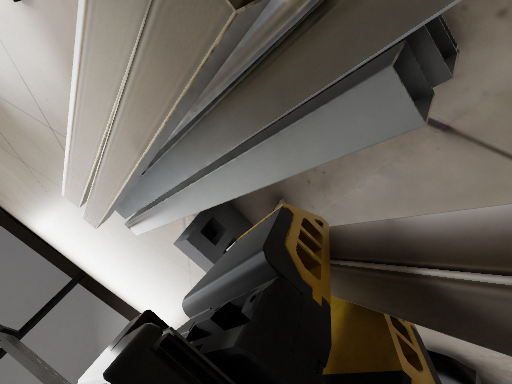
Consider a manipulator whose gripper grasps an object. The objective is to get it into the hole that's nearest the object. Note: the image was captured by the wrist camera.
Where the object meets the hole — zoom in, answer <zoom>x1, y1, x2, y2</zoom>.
<zoom>190, 210, 290, 310</zoom>
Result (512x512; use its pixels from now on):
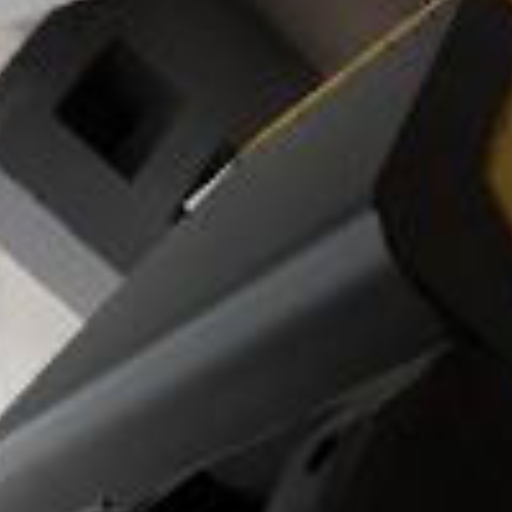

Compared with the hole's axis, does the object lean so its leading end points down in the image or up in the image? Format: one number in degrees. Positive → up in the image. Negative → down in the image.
+3

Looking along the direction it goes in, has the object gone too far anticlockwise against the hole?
No

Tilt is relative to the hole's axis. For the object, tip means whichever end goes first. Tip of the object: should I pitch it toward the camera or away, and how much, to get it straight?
Toward, 20°

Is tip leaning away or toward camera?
away
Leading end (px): [250, 209]
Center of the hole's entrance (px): [234, 211]
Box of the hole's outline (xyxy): [168, 137, 295, 287]
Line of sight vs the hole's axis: 30°
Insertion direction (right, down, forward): [-0.56, 0.26, 0.79]
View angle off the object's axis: 11°
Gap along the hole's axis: 8.3 mm
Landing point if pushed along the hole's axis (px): [233, 212]
